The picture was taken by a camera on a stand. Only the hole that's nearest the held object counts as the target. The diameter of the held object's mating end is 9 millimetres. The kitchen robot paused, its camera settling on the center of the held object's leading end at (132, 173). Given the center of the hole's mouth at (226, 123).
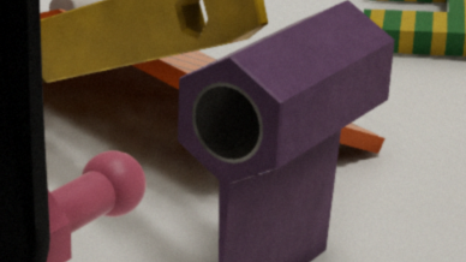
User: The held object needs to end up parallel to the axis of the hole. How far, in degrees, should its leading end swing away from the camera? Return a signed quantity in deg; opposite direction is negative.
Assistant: -0.1
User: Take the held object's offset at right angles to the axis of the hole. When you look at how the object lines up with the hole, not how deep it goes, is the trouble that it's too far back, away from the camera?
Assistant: Yes
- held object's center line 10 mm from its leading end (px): (87, 198)
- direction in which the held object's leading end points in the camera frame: [0.63, -0.38, 0.68]
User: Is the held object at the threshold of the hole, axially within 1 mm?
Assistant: no
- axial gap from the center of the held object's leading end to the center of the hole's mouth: 20.5 mm
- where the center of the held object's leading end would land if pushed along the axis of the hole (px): (215, 128)
